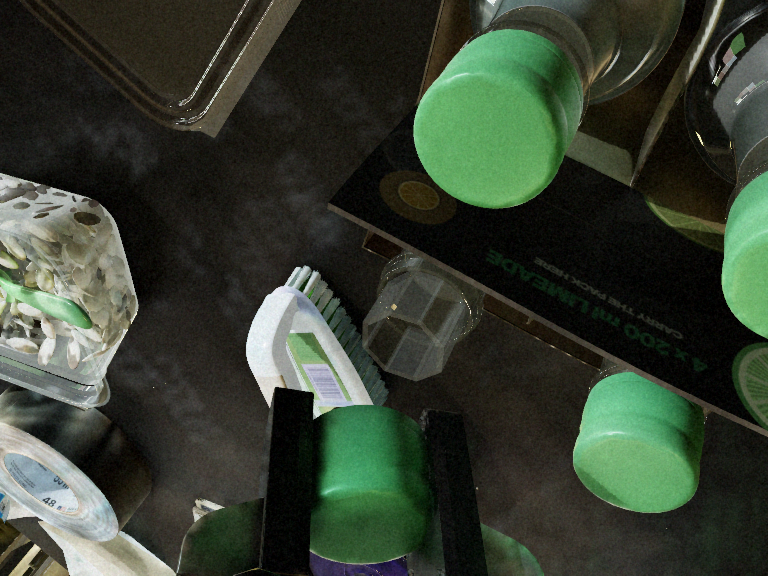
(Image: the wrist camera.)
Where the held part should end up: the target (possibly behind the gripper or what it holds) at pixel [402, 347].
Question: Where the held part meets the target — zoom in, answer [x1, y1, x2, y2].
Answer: [200, 256, 520, 576]
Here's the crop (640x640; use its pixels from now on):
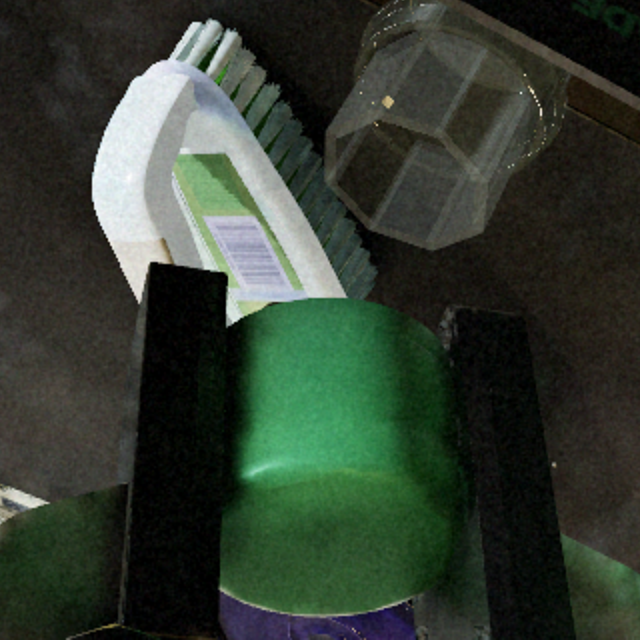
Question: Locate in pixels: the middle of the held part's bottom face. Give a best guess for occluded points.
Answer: (324, 379)
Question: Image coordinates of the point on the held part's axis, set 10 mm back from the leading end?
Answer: (326, 466)
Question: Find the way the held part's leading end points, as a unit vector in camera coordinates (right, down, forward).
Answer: [-0.04, -0.65, 0.76]
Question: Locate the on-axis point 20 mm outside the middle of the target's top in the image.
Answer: (331, 313)
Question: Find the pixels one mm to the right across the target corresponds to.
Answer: 9.1
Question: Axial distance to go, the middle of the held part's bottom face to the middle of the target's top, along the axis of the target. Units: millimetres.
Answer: 25.7 mm
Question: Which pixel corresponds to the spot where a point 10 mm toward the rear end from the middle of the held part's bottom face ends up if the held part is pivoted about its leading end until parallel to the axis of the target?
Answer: (281, 459)
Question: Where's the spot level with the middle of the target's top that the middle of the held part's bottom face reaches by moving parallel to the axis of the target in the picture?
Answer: (418, 205)
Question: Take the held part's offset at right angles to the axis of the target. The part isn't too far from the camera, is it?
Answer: Yes, it is.
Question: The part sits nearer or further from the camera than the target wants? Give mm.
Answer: Further, 2.2 mm.
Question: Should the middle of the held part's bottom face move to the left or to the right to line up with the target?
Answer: left
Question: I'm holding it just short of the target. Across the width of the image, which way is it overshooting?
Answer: To the right.
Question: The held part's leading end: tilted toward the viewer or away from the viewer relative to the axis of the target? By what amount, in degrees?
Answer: 8° away
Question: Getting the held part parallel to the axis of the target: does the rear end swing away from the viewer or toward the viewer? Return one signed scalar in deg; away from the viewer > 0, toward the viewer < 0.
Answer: 8
